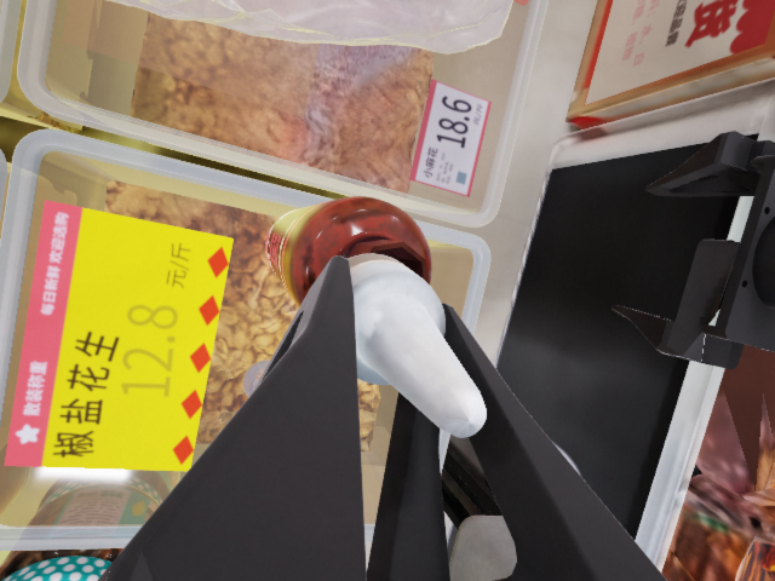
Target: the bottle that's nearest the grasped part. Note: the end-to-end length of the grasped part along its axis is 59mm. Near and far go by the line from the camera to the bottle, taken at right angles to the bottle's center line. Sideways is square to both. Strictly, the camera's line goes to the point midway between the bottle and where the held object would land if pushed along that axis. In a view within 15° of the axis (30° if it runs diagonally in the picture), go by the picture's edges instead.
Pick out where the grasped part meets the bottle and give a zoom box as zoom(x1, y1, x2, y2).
zoom(220, 130, 550, 460)
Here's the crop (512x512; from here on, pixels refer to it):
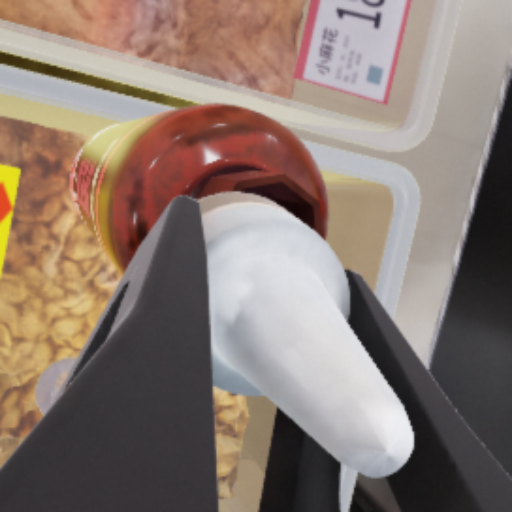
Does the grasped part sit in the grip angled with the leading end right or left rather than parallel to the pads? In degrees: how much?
Left, 0.9 degrees
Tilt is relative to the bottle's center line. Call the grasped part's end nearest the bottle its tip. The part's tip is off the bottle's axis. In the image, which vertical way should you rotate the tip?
Down
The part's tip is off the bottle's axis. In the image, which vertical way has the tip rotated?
Up
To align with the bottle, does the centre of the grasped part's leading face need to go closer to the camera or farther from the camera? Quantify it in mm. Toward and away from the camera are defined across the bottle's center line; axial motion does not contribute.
Farther, 5 mm
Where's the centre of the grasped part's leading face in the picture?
(230, 271)
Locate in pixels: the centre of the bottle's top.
(269, 235)
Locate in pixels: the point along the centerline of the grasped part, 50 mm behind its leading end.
(348, 408)
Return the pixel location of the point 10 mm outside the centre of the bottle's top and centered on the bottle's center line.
(288, 242)
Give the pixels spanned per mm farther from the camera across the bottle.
5.2
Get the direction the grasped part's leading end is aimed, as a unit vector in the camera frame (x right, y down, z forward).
[-0.28, -0.25, 0.93]
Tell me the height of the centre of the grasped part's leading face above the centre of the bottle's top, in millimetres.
5 mm
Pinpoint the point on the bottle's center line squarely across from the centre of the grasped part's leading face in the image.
(278, 238)
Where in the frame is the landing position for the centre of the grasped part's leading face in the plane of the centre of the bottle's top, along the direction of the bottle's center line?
(222, 266)
